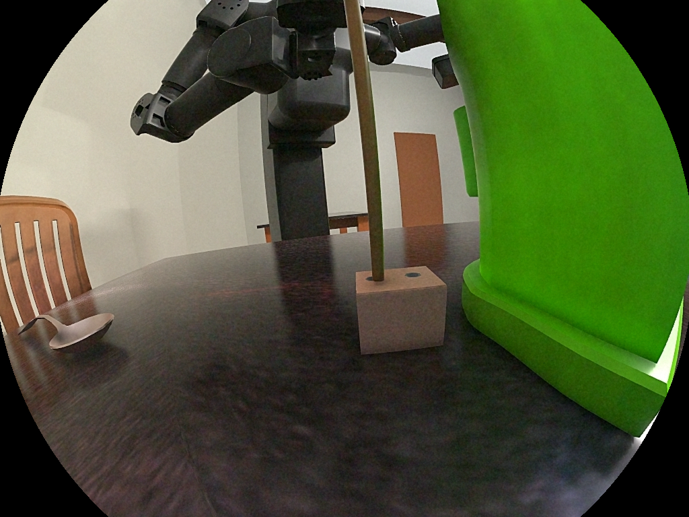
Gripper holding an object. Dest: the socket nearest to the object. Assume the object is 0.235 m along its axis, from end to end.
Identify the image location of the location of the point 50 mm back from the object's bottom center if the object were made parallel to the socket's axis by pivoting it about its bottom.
(366, 141)
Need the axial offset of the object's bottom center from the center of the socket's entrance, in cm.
0.1 cm
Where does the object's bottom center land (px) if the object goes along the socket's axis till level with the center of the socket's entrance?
(378, 282)
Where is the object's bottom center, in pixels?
(378, 279)
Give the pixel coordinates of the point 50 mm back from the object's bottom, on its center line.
(369, 141)
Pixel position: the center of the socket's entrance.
(373, 278)
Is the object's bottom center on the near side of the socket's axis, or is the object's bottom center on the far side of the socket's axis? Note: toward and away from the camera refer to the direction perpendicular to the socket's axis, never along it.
Near side
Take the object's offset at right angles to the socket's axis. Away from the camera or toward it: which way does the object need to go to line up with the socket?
away
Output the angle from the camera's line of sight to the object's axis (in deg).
72°
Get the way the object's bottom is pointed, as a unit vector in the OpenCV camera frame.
[0.08, 0.97, 0.21]
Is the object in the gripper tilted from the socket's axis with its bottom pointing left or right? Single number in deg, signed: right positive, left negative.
-1
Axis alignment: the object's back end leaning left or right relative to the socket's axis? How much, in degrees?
Right, 1°
